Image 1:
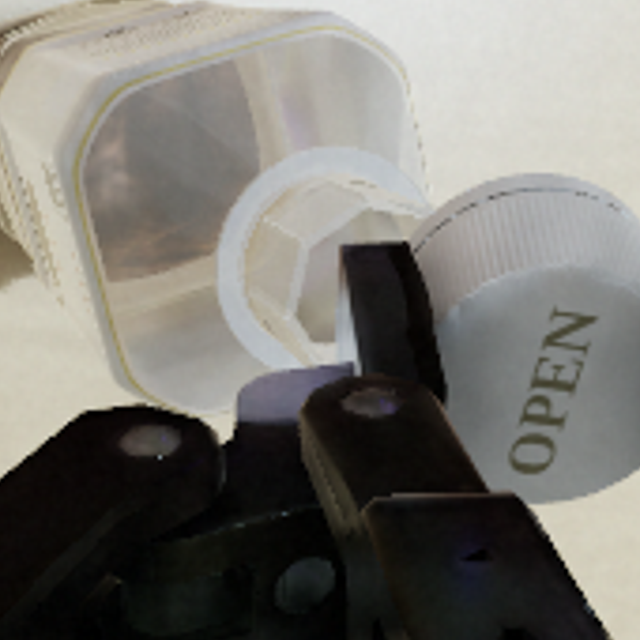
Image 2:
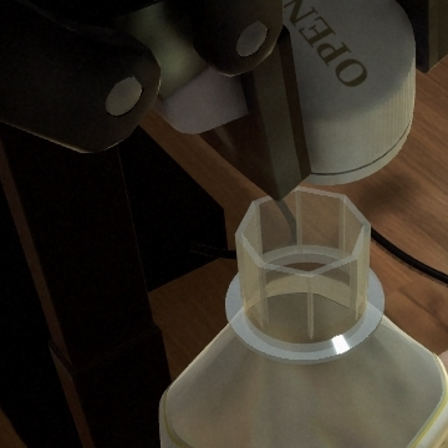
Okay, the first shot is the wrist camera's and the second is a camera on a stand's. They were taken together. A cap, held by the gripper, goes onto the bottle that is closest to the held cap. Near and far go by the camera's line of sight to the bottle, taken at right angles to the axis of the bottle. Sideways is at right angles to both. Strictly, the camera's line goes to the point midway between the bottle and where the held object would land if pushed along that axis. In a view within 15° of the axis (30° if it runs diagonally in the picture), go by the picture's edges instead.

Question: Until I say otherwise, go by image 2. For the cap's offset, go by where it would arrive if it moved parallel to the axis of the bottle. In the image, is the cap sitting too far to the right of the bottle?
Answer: Yes

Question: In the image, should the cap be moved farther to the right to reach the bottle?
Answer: No

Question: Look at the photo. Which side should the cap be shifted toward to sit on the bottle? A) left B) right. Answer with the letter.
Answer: A

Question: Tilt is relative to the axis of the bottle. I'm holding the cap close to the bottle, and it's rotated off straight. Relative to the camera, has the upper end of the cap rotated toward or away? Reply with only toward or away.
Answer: toward

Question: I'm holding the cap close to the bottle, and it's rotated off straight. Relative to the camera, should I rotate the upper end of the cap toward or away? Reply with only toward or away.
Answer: away

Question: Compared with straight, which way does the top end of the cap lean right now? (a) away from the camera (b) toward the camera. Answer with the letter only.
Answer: b

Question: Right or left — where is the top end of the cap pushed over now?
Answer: It is pushed over to the left.

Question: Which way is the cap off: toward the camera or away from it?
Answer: Away from the camera, 9.0 mm.

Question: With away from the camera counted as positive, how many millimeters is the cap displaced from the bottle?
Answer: 9.0 mm
